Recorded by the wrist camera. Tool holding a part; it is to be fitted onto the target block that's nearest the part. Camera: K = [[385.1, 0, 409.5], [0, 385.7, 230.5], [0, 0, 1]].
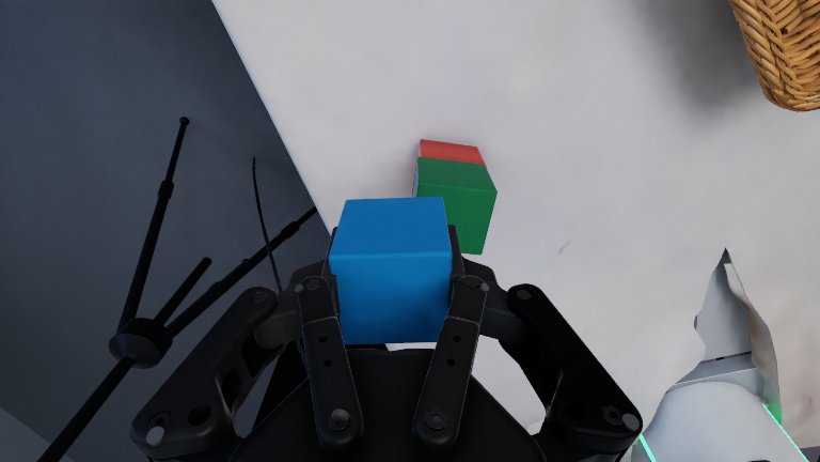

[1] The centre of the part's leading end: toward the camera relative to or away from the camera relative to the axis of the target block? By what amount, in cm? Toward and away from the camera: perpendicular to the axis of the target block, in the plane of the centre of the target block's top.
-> Toward, 1.72 cm
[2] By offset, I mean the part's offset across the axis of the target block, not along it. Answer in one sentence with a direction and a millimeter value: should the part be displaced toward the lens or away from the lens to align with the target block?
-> It should be displaced 17.2 mm away from the lens.
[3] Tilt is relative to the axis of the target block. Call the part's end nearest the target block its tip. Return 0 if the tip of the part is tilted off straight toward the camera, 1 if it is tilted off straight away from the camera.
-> 0
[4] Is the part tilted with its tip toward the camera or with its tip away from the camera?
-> It's tilted 2° with its tip toward the camera.
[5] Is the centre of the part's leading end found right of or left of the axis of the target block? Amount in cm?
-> Left, 3.32 cm
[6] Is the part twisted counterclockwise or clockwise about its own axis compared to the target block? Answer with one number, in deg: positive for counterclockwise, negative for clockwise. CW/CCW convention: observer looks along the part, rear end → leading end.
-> 9
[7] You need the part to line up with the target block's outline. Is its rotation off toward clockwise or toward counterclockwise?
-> It's off toward counterclockwise.
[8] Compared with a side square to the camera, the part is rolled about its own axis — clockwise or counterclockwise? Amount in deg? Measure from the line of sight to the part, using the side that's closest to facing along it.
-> Counterclockwise, 6°
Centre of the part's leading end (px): [396, 239]
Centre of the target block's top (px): [452, 221]
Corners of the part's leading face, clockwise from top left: [345, 198], [443, 195], [442, 275], [356, 277]
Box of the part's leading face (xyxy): [345, 195, 443, 277]
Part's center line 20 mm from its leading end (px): [395, 261]
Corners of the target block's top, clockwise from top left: [419, 182], [498, 191], [482, 256], [409, 249]
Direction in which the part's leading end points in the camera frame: [0.00, -0.53, 0.85]
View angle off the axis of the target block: 29°
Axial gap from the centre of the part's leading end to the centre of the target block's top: 4.49 cm
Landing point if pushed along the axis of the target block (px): [398, 202]
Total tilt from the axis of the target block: 2°
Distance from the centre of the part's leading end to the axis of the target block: 3.73 cm
